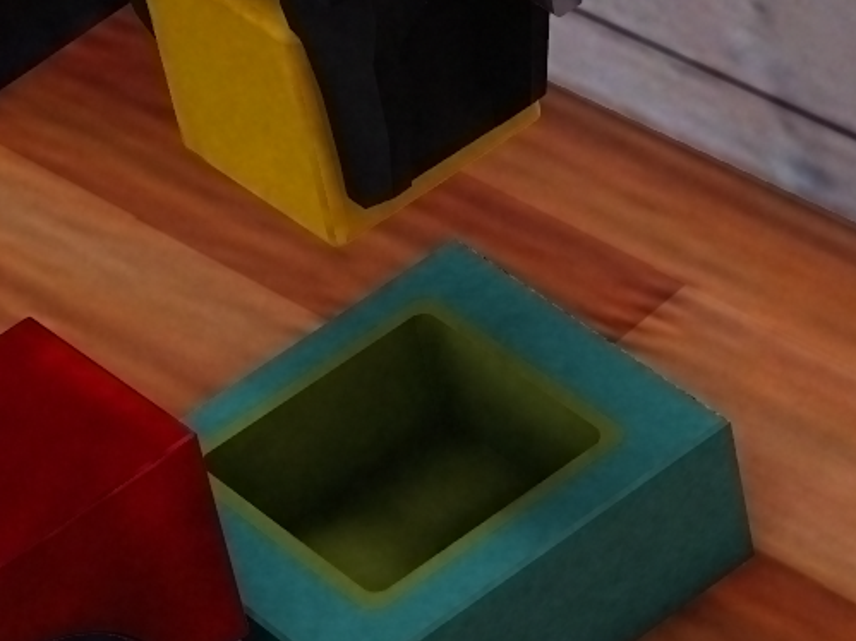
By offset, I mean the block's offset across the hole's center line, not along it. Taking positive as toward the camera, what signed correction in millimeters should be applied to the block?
+13.0 mm
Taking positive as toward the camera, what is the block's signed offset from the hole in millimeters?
-13.0 mm
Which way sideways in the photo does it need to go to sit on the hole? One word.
left
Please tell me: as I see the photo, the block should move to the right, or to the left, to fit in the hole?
To the left
